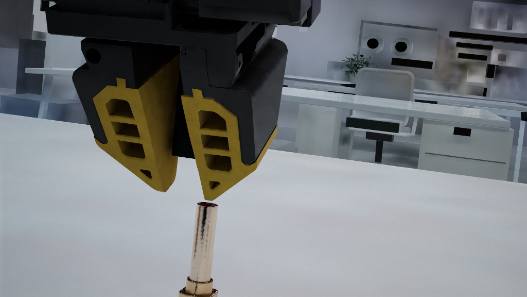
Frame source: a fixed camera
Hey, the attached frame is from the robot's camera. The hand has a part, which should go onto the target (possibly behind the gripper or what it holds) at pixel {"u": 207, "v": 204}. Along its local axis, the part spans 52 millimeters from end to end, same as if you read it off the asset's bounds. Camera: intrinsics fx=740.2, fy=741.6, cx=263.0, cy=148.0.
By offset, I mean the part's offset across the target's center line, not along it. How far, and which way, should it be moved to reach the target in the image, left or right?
8.6 mm right
